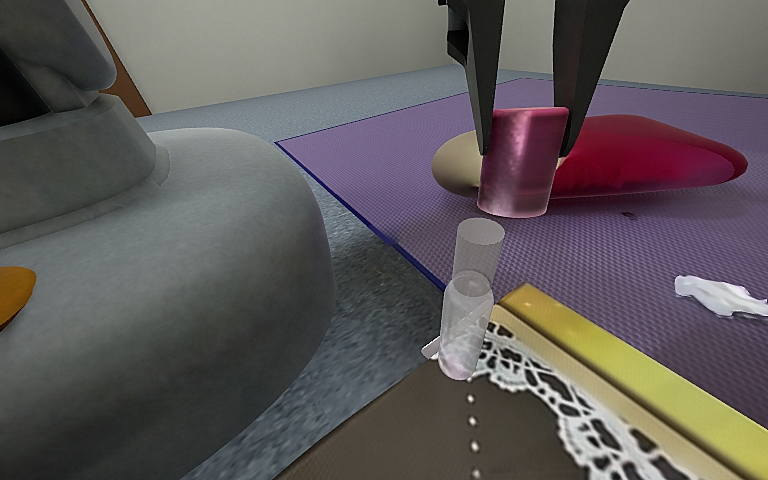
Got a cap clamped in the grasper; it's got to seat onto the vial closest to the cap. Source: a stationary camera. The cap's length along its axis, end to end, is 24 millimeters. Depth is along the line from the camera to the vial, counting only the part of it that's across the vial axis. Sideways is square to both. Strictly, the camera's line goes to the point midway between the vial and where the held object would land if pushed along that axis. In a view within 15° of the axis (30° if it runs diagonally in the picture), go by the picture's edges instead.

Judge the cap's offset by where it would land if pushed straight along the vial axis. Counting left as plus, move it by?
6.0 mm
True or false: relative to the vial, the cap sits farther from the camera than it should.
True
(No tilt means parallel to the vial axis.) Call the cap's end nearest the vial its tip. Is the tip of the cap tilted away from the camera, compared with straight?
No
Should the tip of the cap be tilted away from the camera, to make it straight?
Yes
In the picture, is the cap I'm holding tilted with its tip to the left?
No
